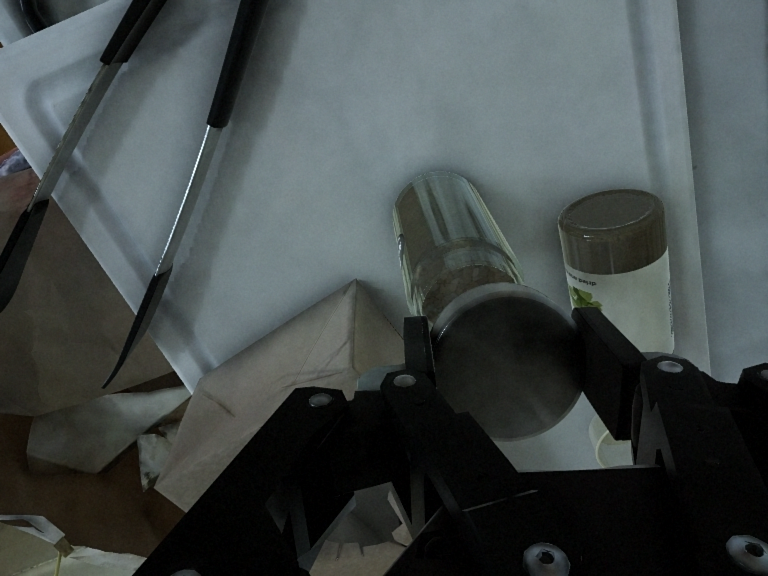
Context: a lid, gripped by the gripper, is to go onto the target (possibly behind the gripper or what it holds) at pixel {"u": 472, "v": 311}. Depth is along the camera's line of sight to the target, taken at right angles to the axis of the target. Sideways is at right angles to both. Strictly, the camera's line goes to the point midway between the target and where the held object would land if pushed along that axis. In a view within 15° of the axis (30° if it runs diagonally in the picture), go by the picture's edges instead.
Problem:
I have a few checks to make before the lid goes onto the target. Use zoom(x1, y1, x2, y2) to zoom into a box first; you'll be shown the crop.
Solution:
zoom(340, 180, 640, 480)
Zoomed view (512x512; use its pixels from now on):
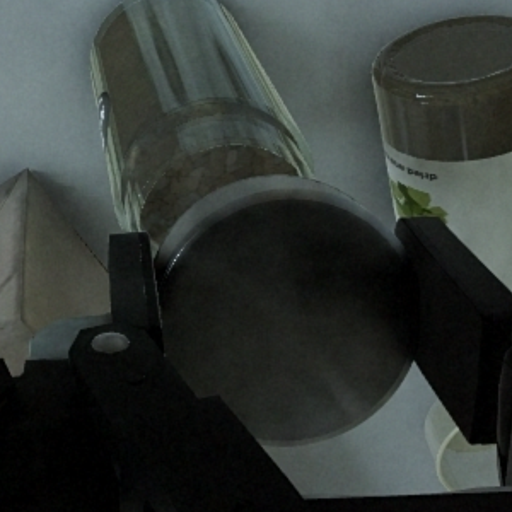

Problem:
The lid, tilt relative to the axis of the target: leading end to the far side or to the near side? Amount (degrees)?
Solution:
Far side, 19°

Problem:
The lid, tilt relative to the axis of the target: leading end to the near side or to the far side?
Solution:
Far side

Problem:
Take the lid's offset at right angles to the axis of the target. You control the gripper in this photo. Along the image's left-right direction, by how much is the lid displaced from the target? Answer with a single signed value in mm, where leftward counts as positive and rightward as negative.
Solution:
-3.1 mm

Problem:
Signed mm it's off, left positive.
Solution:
-3.1 mm

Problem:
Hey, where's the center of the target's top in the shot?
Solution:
(226, 224)

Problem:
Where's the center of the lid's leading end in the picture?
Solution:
(272, 299)

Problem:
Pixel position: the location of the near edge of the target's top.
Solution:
(195, 144)

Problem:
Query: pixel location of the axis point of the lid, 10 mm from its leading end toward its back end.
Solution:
(284, 317)

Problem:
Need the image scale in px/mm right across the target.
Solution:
5.0

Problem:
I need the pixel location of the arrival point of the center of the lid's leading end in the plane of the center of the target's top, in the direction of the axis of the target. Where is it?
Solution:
(242, 221)
